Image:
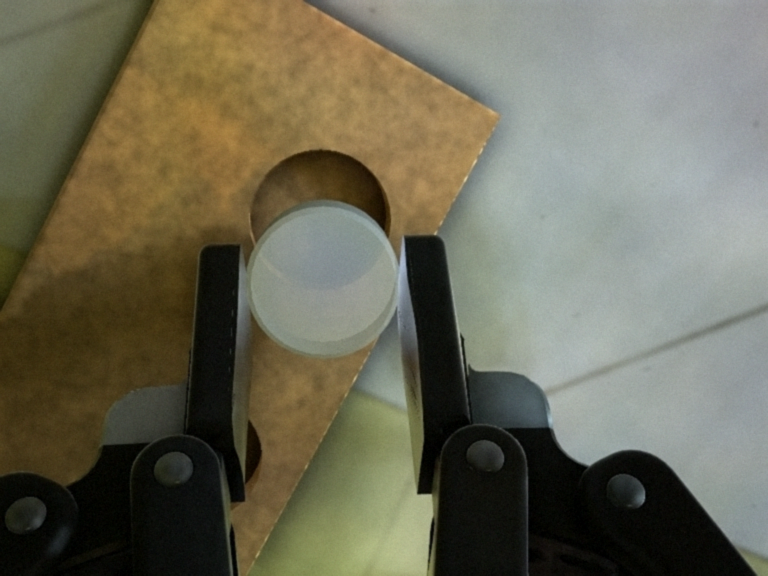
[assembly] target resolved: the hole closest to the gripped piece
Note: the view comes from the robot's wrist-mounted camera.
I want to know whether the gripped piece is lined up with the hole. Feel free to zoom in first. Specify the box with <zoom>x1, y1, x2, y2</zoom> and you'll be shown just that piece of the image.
<zoom>160, 100, 500, 440</zoom>
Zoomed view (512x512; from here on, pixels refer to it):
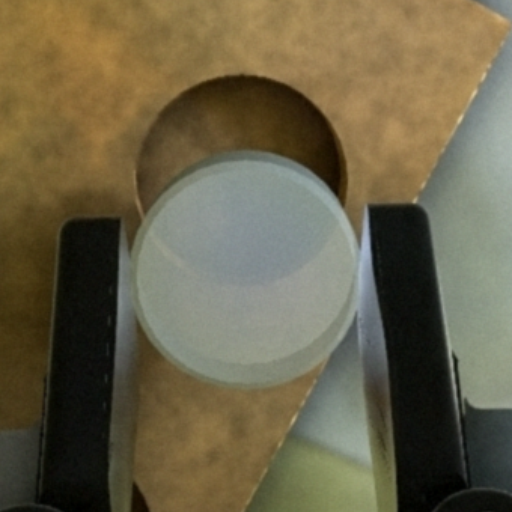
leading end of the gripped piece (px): (246, 258)
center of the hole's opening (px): (241, 182)
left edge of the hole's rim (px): (133, 184)
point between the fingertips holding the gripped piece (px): (246, 261)
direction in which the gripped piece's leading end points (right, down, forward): [-0.06, -0.19, 0.98]
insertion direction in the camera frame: [-0.12, -0.20, 0.97]
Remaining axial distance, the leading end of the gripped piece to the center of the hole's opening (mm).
Hard to tell from nearly end-on: about 6 to 25 mm. A look from the side would help.
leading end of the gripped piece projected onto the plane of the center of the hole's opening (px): (242, 245)
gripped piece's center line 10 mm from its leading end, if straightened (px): (251, 274)
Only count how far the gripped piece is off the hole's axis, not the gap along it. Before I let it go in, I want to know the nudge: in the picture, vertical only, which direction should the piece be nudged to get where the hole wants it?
Up
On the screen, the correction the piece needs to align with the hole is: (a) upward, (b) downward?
(a) upward
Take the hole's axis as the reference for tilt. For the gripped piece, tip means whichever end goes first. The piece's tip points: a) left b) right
b
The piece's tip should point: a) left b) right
a
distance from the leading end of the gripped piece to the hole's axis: 8.3 mm
